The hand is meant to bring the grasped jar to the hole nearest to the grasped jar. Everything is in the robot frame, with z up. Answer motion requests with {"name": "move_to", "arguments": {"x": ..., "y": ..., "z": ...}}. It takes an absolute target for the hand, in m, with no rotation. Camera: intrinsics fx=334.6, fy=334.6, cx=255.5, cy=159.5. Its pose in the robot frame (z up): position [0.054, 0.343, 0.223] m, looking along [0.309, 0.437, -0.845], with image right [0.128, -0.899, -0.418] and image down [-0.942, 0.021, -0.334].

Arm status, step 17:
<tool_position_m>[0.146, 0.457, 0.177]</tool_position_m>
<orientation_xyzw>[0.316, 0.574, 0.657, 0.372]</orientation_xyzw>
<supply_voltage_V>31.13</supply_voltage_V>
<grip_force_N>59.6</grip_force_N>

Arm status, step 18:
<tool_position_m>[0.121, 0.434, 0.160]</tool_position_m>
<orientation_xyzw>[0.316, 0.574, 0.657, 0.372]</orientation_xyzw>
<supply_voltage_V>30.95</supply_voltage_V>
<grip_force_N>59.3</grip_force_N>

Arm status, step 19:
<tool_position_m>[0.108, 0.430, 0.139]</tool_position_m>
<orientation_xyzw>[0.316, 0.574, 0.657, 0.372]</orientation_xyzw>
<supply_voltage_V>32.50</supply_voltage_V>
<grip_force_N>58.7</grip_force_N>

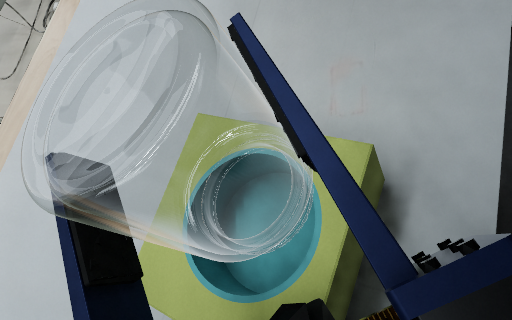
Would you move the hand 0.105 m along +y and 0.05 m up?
{"name": "move_to", "arguments": {"x": 0.108, "y": 0.535, "z": 0.189}}
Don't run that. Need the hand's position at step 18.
[0.121, 0.434, 0.160]
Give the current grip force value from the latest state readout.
58.7 N
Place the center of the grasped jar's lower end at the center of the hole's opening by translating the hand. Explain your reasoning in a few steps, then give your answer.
Now at [0.108, 0.430, 0.139]
Move by [-0.012, 0.008, -0.003]
x: 0.108 - 0.012 = 0.096
y: 0.430 + 0.008 = 0.438
z: 0.139 - 0.003 = 0.136
Final answer: {"name": "move_to", "arguments": {"x": 0.096, "y": 0.438, "z": 0.136}}
